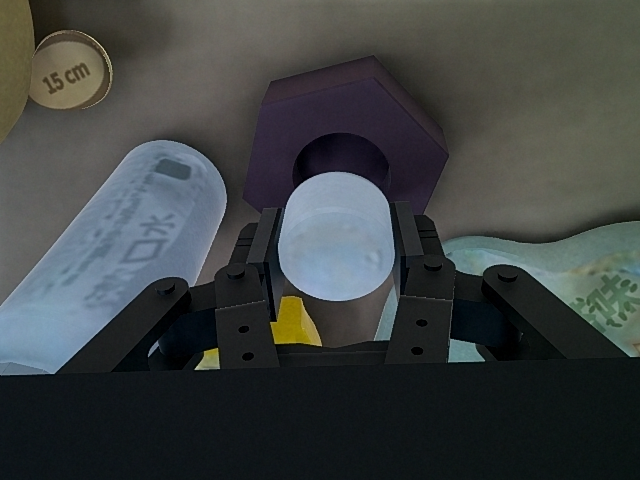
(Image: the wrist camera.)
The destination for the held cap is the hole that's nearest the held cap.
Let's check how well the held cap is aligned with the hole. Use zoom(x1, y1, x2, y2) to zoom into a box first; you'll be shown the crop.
zoom(200, 70, 420, 290)
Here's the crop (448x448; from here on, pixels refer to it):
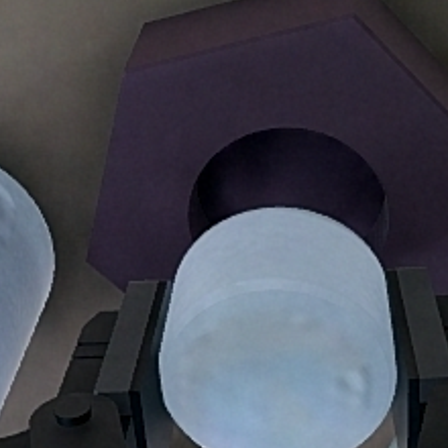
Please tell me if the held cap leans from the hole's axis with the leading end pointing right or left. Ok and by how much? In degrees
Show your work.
Leading end at (280, 299)
20 mm back along its center line: (277, 367)
If it were straight, that would be at (274, 367)
The difference has a component of 2.3 px right
At about 6.27 px/mm, that's 2.3 / 6.27 = 0.4 mm
Its tail end leans asin(0.4 / 20) = 1° that way, so its leading end points left
So: Left, 1 degree
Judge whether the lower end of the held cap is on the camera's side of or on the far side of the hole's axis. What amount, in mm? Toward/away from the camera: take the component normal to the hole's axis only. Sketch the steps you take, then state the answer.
Leading end at (280, 299), hole at (287, 221)
Gap along the axis ≈ 24.8 mm
Pushed straight in, it lands at (286, 229)
Its miss has a component of 8.0 px away from the camera
Scale that way ≈ 4.56 px/mm
Offset = 8.0 / 4.56 = 1.8 mm
So: Far side, 1.8 mm
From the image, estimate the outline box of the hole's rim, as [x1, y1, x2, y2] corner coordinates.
[188, 127, 388, 305]
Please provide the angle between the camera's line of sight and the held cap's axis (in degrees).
33 degrees
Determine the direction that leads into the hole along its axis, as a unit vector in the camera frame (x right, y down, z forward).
[0.07, -0.58, 0.81]
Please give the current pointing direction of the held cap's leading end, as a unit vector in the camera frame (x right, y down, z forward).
[0.06, -0.58, 0.81]
